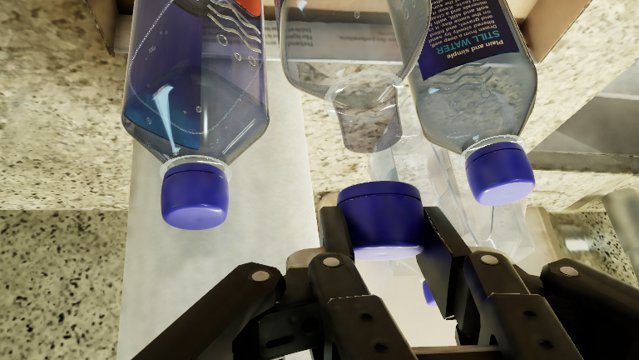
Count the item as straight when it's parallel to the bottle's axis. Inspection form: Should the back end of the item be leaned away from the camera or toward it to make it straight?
The back end should be leaned 8° toward the camera.
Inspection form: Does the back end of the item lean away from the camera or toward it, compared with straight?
The back end leans 8° away from the camera.
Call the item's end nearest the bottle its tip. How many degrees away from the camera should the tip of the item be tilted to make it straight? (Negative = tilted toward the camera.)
8°
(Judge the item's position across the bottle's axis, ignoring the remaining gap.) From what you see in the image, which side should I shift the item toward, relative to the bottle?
The right
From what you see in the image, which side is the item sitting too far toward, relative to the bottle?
The left
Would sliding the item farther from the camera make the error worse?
No
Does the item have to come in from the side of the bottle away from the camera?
No
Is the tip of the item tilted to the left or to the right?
The tip is tilted to the right.
